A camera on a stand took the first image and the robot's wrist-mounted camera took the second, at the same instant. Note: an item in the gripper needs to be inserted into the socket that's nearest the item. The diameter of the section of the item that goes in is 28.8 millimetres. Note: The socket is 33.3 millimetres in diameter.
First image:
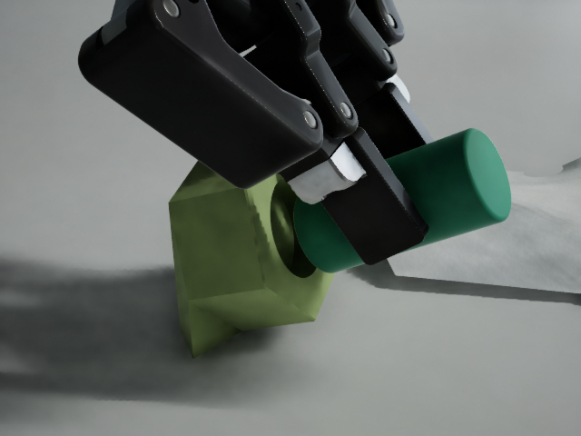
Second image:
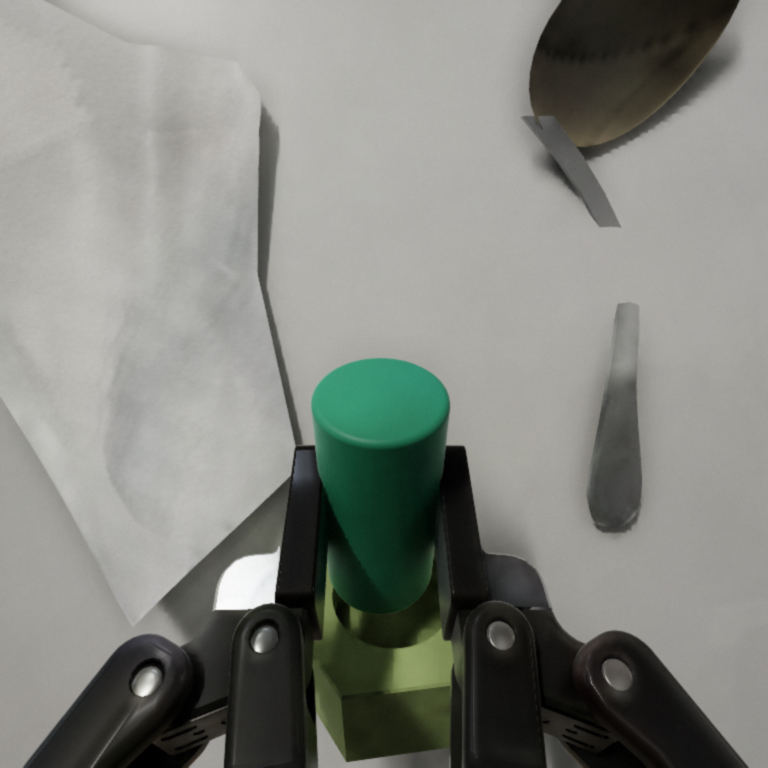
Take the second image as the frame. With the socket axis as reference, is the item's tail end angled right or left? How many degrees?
right, 1 degree
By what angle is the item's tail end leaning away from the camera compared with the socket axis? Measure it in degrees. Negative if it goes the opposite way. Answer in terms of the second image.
-8
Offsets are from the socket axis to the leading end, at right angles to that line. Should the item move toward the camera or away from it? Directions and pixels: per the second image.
toward
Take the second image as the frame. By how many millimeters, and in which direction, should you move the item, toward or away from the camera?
4.6 mm toward the camera
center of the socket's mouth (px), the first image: (297, 226)
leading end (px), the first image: (318, 231)
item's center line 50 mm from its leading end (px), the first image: (455, 184)
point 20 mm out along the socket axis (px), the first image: (352, 216)
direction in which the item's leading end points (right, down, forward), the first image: [-0.80, 0.28, 0.54]
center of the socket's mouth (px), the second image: (392, 591)
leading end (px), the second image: (380, 566)
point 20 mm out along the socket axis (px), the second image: (392, 539)
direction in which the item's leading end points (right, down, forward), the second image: [-0.01, 0.79, 0.61]
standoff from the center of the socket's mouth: 4.8 mm
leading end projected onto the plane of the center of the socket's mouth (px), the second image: (380, 578)
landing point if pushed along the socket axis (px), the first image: (305, 233)
